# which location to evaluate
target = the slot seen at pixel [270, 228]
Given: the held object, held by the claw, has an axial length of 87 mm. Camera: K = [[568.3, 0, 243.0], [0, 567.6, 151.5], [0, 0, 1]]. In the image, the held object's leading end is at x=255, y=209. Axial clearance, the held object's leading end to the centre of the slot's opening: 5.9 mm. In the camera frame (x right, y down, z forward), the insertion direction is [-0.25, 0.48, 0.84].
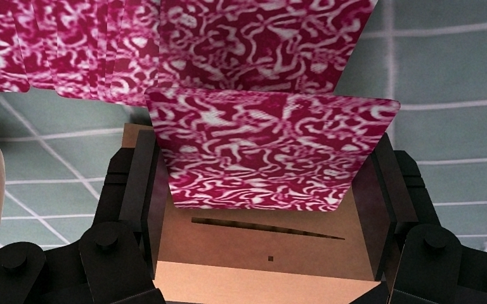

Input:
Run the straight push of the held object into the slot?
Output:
No. Swing the held object's back end 13 degrees to the right and 7 degrees toward the top of the picture, pivoting on its leading end. Shift the held object 7.3 mm to the right and 4.1 mm toward the bottom of the picture. Then slide it straight in.
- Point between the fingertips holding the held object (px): x=262, y=160
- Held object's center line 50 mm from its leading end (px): x=263, y=156
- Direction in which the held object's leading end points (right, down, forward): [-0.03, 0.38, 0.92]
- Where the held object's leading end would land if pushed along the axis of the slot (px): x=251, y=215
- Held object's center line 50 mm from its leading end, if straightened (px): x=303, y=138
